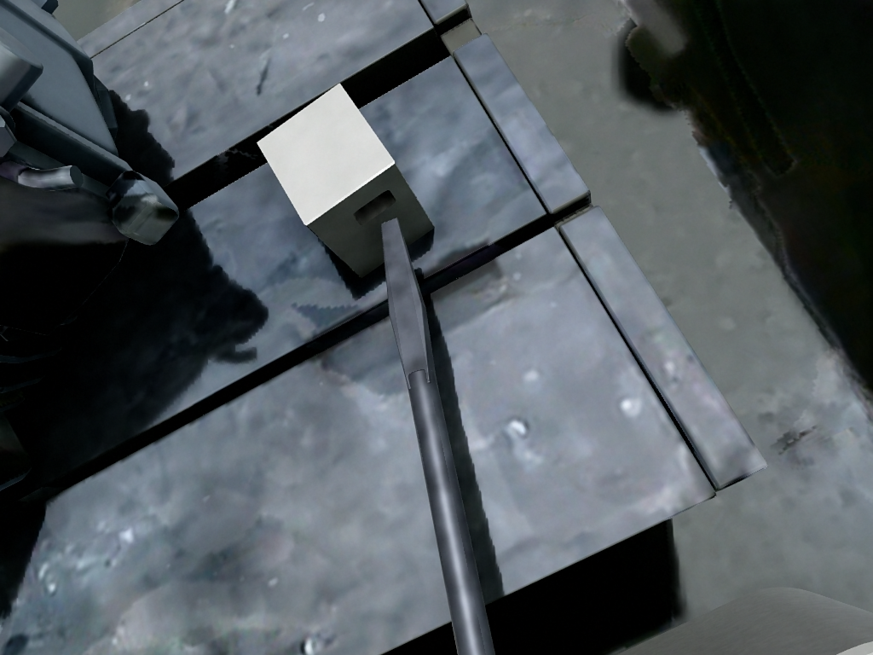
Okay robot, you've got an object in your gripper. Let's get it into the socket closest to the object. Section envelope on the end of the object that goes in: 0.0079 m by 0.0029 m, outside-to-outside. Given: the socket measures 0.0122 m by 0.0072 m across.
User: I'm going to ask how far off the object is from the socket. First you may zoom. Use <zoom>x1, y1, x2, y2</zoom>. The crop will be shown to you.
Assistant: <zoom>320, 170, 440, 290</zoom>
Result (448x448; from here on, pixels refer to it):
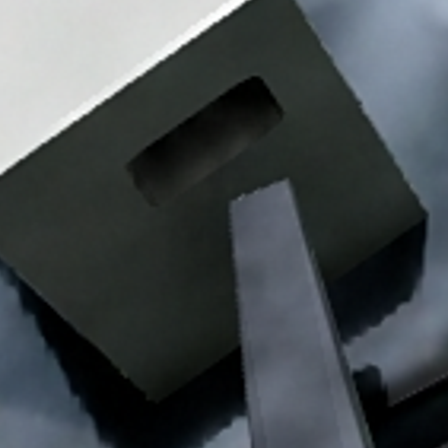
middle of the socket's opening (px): (204, 142)
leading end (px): (259, 192)
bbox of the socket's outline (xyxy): [117, 70, 289, 211]
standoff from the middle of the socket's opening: 4.2 mm
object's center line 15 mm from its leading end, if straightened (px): (358, 341)
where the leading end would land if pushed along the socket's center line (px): (233, 152)

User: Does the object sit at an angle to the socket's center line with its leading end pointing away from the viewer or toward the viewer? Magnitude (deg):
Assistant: away, 9°

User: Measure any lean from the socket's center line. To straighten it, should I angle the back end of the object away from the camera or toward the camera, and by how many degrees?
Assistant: Away from the camera, 9 degrees

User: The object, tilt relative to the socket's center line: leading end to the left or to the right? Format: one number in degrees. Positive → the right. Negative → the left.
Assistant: 17

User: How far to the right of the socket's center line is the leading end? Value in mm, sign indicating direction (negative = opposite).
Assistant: 1.4

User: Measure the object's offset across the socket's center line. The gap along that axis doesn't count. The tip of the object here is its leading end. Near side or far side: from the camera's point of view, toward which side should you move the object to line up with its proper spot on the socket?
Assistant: Near side

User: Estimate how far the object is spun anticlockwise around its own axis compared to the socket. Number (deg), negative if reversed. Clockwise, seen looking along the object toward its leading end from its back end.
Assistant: 1
